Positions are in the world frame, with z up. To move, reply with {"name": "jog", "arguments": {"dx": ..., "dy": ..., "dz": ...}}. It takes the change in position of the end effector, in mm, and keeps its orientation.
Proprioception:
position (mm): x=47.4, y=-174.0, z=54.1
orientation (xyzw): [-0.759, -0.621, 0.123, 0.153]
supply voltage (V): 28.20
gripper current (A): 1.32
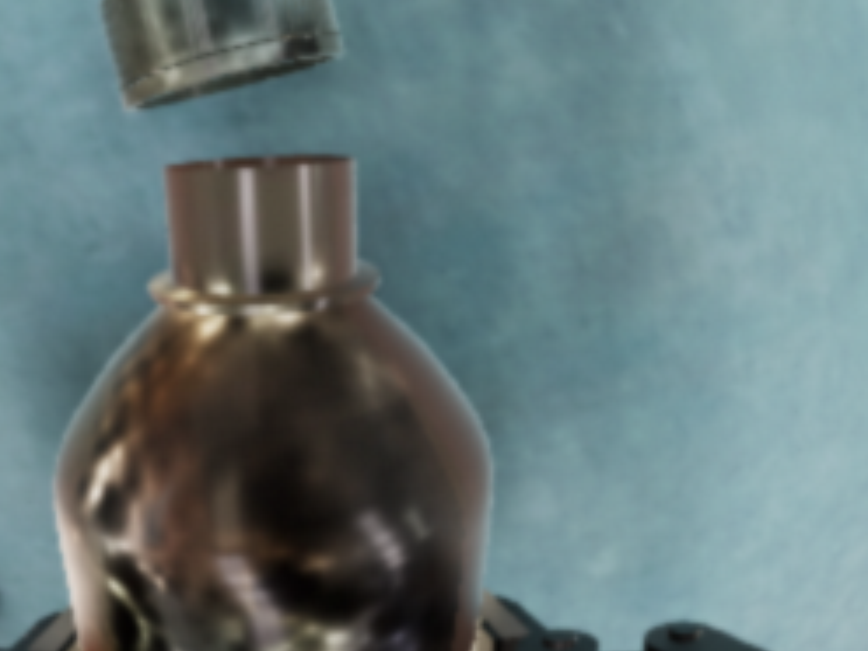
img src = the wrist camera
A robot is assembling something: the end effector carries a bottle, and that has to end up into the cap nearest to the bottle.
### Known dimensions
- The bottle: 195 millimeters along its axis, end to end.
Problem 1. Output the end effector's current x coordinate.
47.4

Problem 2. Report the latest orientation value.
[-0.759, -0.621, 0.123, 0.153]

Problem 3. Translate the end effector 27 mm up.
{"name": "jog", "arguments": {"dx": 0.0, "dy": 0.0, "dz": 27.0}}
